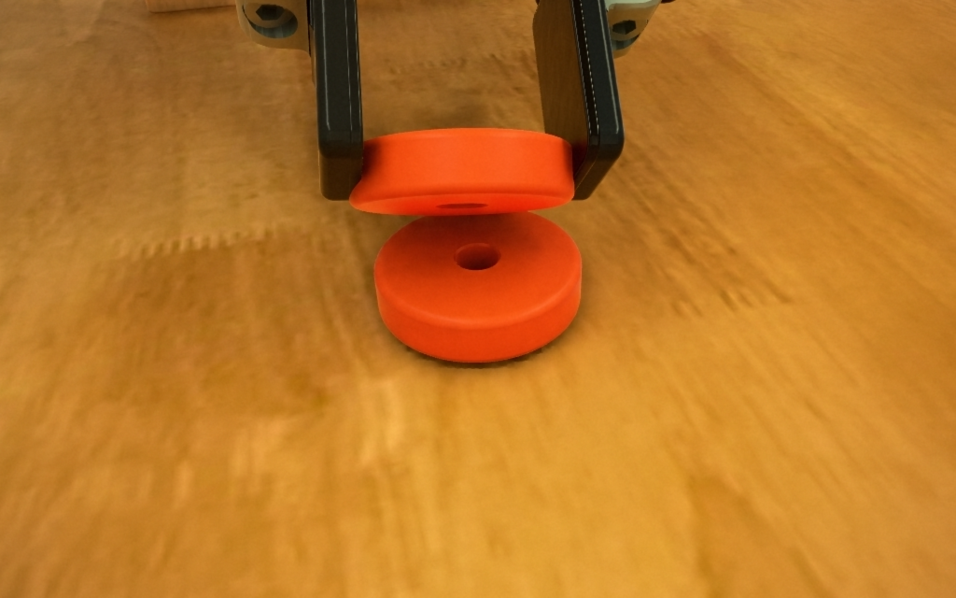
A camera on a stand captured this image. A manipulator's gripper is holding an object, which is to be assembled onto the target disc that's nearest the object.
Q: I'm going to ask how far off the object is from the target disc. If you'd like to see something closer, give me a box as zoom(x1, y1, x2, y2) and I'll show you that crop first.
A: zoom(150, 0, 630, 480)
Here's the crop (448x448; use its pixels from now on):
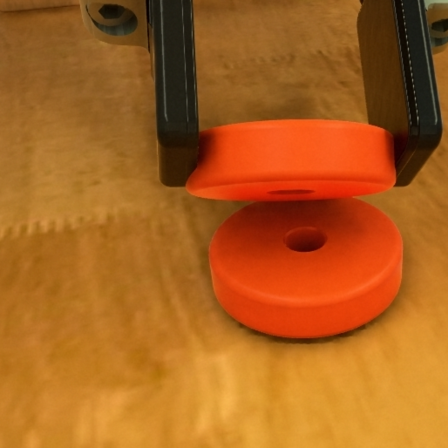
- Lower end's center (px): [291, 192]
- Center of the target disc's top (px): [305, 239]
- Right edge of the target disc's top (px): [402, 233]
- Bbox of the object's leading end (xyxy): [185, 179, 396, 201]
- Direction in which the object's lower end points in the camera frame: [0.03, 1.00, 0.02]
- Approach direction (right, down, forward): [0.04, 0.79, 0.61]
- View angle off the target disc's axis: 55°
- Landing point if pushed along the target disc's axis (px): [294, 248]

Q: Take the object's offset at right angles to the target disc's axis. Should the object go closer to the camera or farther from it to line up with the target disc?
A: Farther

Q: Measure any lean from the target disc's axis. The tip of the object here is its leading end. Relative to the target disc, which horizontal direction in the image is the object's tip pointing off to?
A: Left

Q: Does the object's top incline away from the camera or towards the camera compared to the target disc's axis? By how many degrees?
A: 37° away
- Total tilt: 37°
